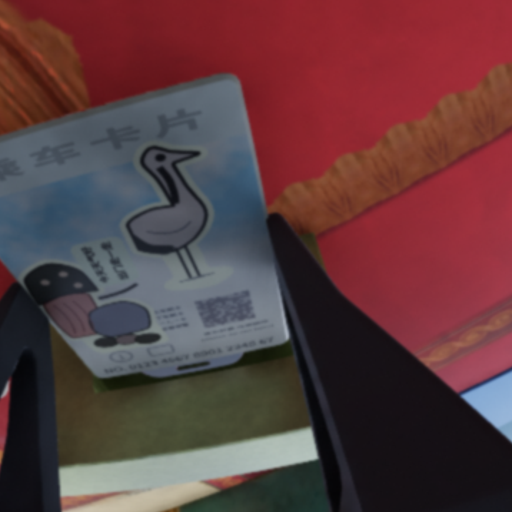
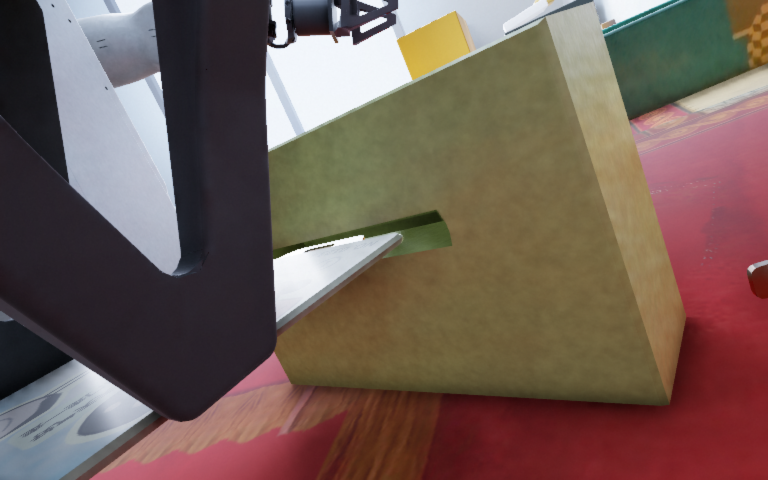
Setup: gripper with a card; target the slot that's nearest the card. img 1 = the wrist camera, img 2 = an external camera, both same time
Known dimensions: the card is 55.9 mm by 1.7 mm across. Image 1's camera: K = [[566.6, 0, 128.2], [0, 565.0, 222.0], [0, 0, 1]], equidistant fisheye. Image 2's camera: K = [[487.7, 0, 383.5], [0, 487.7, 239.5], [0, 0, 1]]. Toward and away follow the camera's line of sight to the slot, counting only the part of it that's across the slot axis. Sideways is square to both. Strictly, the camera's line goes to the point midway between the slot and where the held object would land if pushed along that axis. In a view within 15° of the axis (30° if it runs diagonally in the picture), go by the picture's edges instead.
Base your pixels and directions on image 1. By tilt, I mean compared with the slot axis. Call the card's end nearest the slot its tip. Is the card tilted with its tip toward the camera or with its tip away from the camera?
It's tilted 2° with its tip away from the camera.
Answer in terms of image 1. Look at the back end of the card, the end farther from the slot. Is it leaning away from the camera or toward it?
Toward it
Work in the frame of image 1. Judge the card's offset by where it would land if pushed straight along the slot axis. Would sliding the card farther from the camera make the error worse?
No
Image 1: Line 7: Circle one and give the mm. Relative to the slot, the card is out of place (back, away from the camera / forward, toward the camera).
Forward, toward the camera, 2 mm
